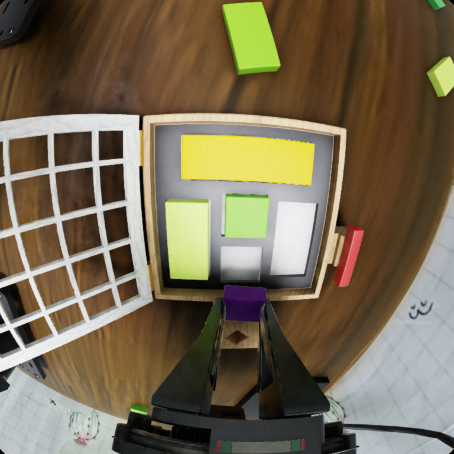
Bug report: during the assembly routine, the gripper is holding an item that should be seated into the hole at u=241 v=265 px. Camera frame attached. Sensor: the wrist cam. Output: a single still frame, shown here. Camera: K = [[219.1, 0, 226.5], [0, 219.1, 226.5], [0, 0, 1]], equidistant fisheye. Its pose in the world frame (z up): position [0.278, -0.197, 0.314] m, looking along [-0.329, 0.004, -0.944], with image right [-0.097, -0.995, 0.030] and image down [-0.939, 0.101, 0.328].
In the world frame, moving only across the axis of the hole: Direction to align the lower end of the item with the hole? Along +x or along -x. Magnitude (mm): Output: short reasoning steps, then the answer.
Move right ≈ 2.3 mm, along [0.07, -1.00, 0.00]
Move farther from the camera ≈ -17.6 mm, along [-1.00, -0.07, 0.00]
x: 2.3 × 0.07 + -17.6 × -1.0 = 17.8 mm
So: 17.8 mm +x
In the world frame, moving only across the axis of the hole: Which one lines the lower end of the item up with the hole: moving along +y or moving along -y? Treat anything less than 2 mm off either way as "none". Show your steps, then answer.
Move right ≈ 2.3 mm, along [0.07, -1.00, 0.00]
Move farther from the camera ≈ -17.6 mm, along [-1.00, -0.07, 0.00]
y: 2.3 × -1.0 + -17.6 × -0.07 = -1.1 mm
So: none
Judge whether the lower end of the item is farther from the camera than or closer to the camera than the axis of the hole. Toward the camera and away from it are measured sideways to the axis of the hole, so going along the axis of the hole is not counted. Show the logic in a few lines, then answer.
Leading end at (243, 298), hole at (241, 265)
Gap along the axis ≈ 15.8 mm
Pushed straight in, it lands at (241, 285)
Its miss has a component of 19.9 px farther from the camera
Scale that way ≈ 1.13 px/mm
Offset = 19.9 / 1.13 = 17.6 mm
So: Farther
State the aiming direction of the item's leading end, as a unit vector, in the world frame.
[0.26, -0.13, -0.96]
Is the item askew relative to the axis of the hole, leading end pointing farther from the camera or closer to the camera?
Closer
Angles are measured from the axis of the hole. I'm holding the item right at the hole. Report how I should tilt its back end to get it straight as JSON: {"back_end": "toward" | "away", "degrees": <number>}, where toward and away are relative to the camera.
{"back_end": "toward", "degrees": 15}
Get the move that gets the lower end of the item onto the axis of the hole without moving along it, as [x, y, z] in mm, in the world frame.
[17.7, -1.0, 0.0]
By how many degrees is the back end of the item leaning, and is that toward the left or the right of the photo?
9°, toward the left.
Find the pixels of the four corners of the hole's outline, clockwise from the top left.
(220, 246), (263, 246), (259, 282), (220, 282)
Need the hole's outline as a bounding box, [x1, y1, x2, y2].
[220, 246, 263, 282]
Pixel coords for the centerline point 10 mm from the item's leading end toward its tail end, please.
(242, 309)
